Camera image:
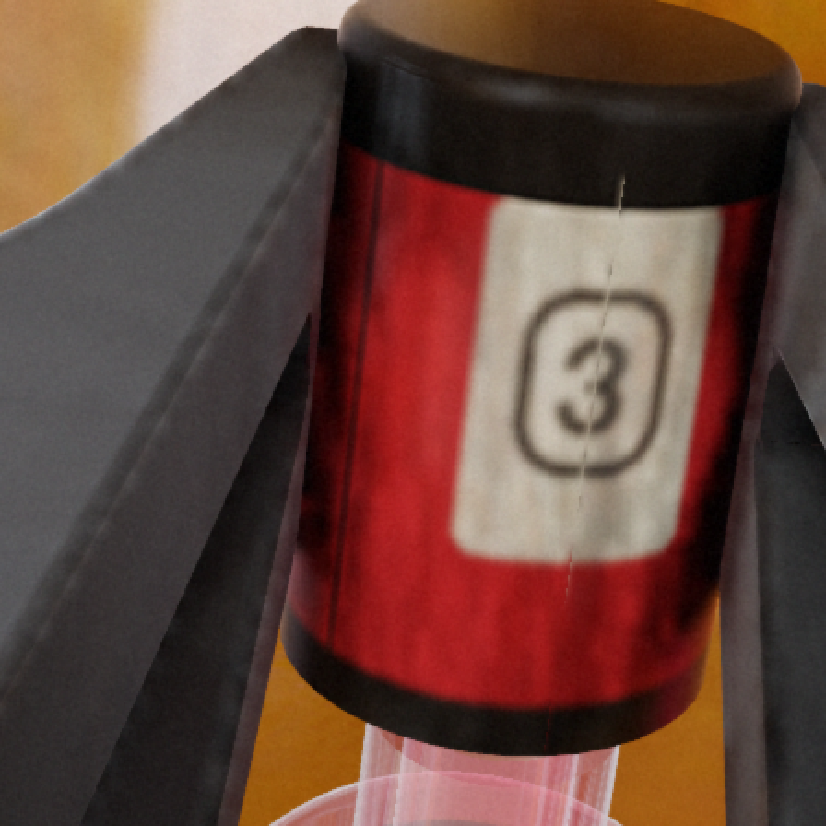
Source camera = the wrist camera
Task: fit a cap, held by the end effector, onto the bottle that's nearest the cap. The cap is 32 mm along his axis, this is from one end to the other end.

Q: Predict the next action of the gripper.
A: Swing the cap's rear end 3.6° toward the viewer, pivoting on its lower end. Shift the cap 1 mm to the right. Then push it straight on.
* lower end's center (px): (495, 636)
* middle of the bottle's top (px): (497, 707)
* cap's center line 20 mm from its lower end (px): (544, 262)
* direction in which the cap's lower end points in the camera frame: [-0.13, 0.97, 0.21]
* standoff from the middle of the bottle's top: 4 mm
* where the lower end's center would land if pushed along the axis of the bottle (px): (485, 703)
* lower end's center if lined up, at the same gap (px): (507, 639)
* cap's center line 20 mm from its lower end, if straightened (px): (547, 272)
